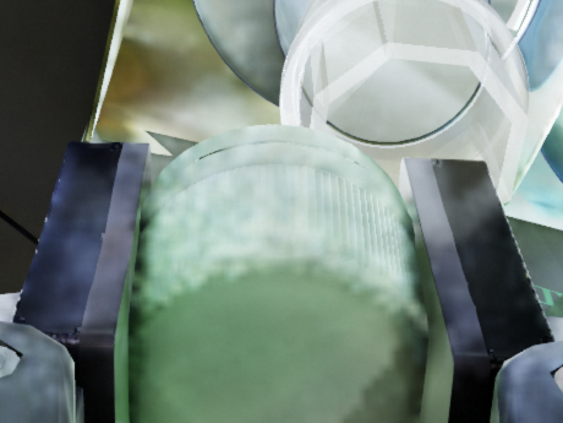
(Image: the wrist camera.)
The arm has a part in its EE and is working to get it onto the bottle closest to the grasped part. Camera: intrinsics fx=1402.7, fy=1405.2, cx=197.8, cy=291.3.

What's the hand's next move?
Swing the part's rear end 5 degrees toward the camera, pivoting on its leading end. Shift the part 1.4 cm right and 0.5 cm toward the camera. Then guide it straight on.
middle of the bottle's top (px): (414, 148)
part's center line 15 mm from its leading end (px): (273, 348)
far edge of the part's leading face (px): (289, 360)
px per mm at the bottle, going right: 11.2
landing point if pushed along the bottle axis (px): (271, 215)
